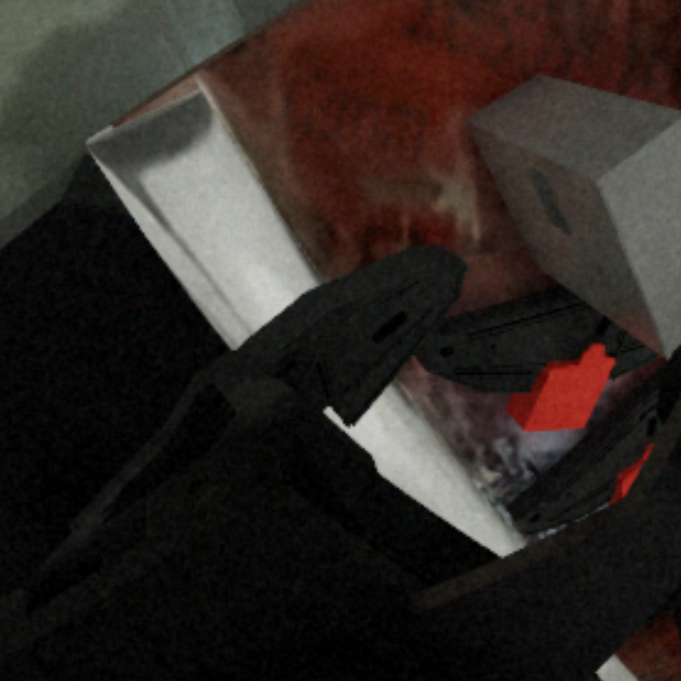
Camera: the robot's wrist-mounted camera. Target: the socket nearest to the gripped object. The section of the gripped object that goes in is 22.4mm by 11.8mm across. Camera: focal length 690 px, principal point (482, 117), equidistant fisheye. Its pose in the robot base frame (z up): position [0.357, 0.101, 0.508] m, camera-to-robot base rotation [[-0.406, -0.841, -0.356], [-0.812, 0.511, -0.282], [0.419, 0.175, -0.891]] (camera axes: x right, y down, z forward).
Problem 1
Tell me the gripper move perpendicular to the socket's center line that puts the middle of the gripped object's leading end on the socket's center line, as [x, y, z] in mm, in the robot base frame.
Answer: [0.8, 0.0, 4.7]

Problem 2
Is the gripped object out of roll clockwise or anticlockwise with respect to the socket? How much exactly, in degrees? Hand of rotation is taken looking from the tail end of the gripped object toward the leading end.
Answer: 18.8 degrees clockwise

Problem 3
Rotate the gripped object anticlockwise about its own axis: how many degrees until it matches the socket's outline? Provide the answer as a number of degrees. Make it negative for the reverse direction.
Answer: 18.8
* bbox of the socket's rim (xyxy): [522, 163, 572, 236]
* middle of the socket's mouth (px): (547, 199)

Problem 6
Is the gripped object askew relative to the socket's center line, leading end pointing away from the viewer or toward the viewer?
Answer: away
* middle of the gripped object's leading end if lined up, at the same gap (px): (460, 259)

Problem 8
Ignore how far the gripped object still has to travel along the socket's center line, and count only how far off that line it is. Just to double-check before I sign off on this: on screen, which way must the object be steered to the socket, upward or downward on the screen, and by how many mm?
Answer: Downward, 2 mm

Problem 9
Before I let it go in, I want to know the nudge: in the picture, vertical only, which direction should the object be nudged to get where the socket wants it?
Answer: Down

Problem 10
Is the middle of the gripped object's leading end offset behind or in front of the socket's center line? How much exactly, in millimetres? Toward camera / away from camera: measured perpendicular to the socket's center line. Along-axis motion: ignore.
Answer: Hard to tell from this view: probably between 3 mm in front and 8 mm behind. I'd look again from closer, or from another side.
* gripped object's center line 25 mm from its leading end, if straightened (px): (384, 302)

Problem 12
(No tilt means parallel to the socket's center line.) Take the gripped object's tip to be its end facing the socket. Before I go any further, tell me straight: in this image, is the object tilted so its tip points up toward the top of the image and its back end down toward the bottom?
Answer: Yes
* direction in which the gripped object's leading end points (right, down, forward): [0.71, -0.57, 0.42]

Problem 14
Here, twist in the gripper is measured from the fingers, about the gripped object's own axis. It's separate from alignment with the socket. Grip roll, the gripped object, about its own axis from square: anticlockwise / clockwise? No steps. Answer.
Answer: clockwise
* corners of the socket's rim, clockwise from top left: (522, 163), (543, 173), (572, 236), (550, 223)
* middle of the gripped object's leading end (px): (455, 255)

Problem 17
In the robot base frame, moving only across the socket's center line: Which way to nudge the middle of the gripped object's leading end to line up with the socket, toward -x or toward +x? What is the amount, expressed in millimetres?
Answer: 1 mm +x
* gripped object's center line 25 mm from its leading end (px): (391, 310)

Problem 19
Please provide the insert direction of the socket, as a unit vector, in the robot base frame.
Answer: [0.00, -1.00, 0.00]
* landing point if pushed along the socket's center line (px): (540, 197)
